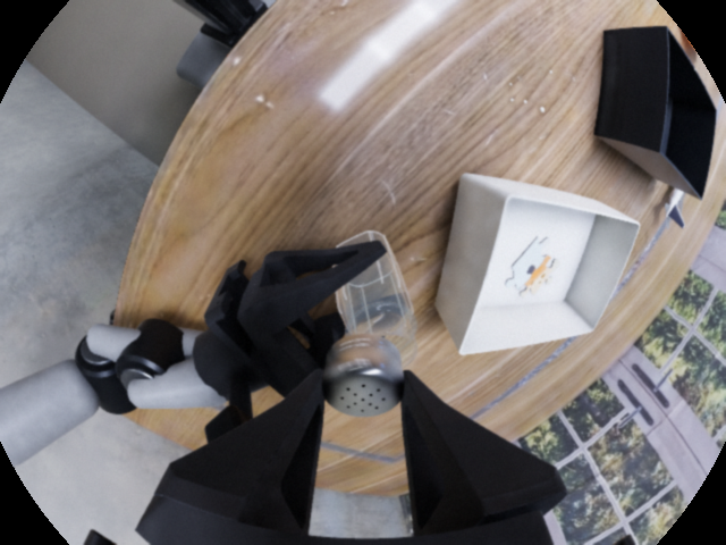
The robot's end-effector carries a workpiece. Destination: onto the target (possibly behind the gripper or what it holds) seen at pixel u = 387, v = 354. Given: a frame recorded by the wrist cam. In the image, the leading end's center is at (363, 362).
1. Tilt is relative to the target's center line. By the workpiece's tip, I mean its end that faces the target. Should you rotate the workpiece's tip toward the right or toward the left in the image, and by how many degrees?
Toward the left, 6°
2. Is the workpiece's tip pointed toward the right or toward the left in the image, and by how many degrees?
Toward the right, 6°
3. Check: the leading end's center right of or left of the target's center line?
Left
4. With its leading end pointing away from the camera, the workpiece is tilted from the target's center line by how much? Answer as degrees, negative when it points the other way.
6
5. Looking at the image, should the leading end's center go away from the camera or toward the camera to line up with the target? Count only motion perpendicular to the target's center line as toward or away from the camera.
Away
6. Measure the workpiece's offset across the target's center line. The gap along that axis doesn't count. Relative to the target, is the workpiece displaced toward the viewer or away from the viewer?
Toward the viewer
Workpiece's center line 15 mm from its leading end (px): (363, 387)
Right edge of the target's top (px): (418, 347)
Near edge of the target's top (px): (383, 331)
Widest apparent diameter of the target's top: 64 px
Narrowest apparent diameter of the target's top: 42 px
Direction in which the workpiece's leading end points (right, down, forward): [0.01, -0.43, 0.90]
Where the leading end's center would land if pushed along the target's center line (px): (362, 353)
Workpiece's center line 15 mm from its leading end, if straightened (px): (367, 389)
